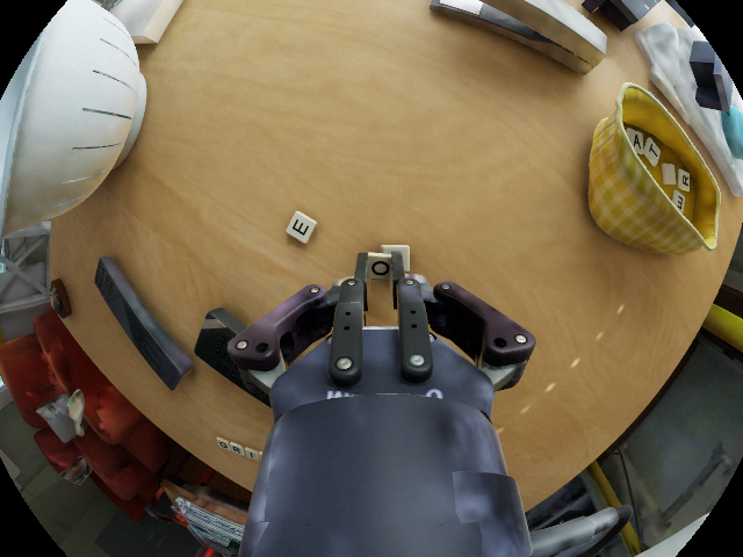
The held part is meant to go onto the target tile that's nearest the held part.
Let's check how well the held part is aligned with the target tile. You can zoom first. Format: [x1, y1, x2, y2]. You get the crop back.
[320, 200, 440, 320]
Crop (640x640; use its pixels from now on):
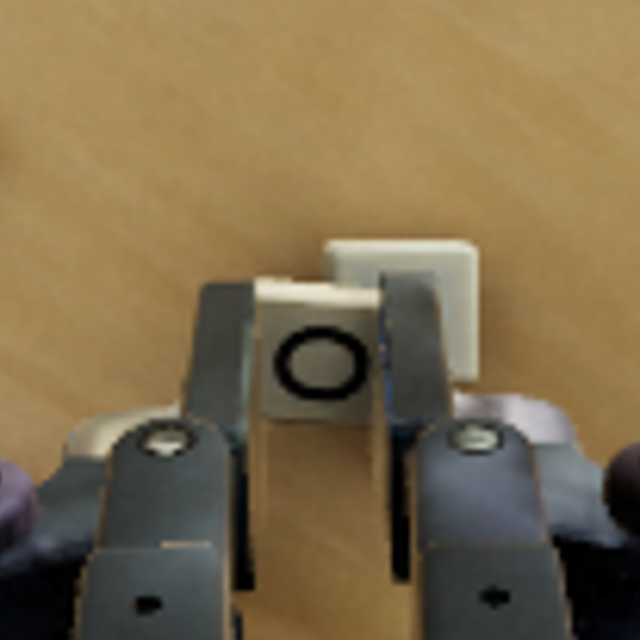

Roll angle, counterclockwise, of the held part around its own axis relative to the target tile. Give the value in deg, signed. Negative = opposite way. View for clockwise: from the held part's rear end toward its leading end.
-8

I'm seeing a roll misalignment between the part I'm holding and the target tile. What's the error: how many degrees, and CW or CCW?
8° CW

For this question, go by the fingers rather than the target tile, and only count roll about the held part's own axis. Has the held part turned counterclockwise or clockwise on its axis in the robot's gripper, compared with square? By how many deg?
Clockwise, 7°

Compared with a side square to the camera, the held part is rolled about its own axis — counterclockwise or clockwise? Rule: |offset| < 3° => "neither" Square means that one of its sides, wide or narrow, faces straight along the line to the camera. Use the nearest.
Clockwise

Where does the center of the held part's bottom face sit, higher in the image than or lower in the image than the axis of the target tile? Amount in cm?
Lower, 0.28 cm

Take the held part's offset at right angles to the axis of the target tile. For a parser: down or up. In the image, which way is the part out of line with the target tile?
down

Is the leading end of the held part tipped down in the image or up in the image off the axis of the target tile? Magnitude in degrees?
Can't tell exactly from this view: somewhere between 47° up and 0°. I'd look again from closer, or from another side.

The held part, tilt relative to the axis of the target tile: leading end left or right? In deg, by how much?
Hard to tell from this view: probably between 34° left and 12° right. A closer look or another angle would help.
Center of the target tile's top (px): (405, 317)
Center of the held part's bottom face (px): (321, 348)
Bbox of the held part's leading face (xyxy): [240, 275, 405, 417]
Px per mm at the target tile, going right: 7.7
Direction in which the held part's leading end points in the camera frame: [0.02, -0.53, 0.85]
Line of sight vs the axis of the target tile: 12°

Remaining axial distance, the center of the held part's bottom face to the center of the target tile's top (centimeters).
Can't tell exactly when looking along the axis: probably 0.00 to 1.40 cm. A side view would help.
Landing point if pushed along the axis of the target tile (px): (326, 335)
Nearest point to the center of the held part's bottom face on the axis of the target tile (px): (403, 329)
